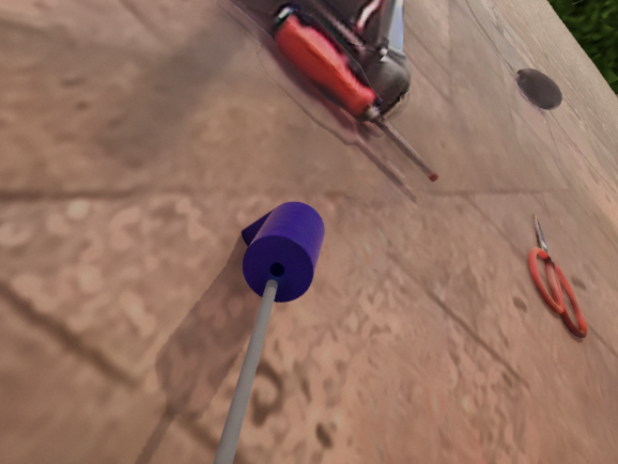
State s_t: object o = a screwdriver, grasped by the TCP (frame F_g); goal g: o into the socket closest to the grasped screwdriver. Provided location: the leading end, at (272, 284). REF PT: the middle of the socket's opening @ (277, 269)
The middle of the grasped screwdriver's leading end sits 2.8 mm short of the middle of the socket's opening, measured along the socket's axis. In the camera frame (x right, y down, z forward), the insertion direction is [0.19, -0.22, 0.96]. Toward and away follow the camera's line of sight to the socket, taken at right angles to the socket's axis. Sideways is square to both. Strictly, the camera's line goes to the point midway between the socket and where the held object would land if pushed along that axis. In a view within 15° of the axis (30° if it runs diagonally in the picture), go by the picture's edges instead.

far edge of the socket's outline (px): (274, 276)
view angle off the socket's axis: 28 degrees
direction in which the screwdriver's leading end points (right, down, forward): [0.14, -0.31, 0.94]
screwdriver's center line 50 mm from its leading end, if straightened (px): (243, 348)
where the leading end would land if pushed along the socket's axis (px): (273, 281)

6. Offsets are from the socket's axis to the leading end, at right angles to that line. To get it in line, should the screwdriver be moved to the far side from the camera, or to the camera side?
To the camera side, 6.3 mm.

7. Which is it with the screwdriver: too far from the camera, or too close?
Too far from the camera, 6.3 mm.

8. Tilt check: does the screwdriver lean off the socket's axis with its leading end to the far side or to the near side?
near side

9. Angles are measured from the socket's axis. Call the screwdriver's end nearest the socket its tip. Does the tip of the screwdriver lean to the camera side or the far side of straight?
It leans to the camera side, by 4°.

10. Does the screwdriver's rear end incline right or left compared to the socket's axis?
right
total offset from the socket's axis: 6.3 mm
